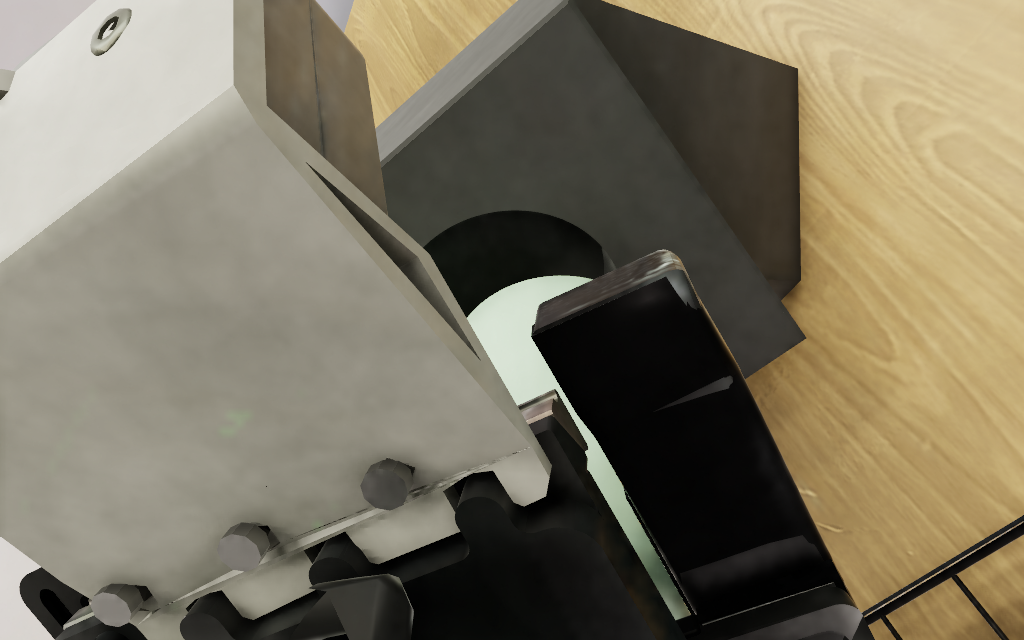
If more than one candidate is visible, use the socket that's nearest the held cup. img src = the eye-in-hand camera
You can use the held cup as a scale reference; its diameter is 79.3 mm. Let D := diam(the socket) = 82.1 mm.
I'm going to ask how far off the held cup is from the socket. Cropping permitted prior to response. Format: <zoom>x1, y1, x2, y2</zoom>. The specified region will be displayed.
<zoom>360, 70, 820, 530</zoom>
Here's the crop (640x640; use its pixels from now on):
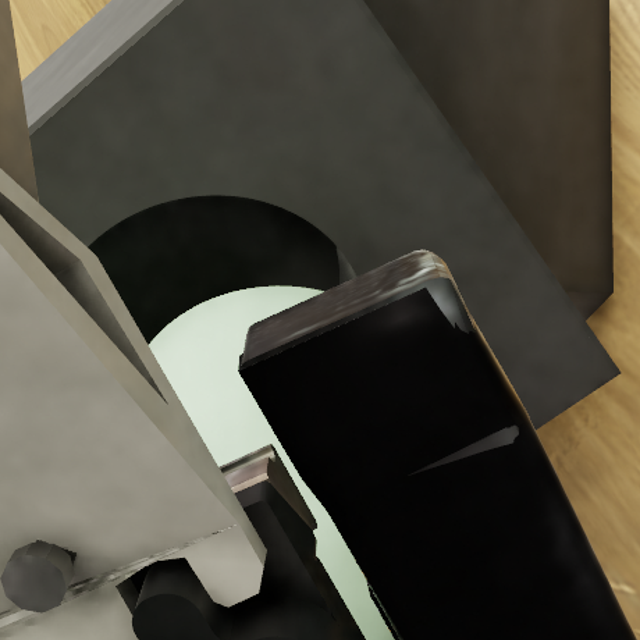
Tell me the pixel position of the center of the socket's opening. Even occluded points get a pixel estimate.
[209, 347]
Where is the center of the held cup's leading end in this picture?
[277, 421]
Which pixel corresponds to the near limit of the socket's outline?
[165, 201]
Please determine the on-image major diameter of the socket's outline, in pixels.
323 px
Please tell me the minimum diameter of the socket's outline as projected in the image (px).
278 px
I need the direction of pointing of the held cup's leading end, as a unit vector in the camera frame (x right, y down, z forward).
[0.02, -0.51, 0.86]
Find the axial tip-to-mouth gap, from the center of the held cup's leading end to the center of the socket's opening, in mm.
8.2 mm
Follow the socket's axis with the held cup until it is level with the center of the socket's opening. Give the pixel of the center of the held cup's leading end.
[272, 404]
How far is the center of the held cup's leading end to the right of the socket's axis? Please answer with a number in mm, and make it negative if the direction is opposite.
+11.5
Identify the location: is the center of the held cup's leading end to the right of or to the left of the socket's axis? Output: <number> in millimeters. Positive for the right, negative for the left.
+11.5
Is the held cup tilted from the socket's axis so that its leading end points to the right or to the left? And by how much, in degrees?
right, 8.3°
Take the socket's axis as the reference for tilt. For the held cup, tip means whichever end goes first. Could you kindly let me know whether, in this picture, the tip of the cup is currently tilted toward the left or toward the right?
The tip is tilted toward the right.
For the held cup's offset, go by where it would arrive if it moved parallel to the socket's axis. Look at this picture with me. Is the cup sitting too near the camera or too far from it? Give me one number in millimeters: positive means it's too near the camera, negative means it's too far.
-21.9 mm
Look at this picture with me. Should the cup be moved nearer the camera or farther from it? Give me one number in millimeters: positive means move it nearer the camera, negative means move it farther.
+21.9 mm
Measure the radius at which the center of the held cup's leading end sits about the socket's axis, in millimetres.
24.8 mm
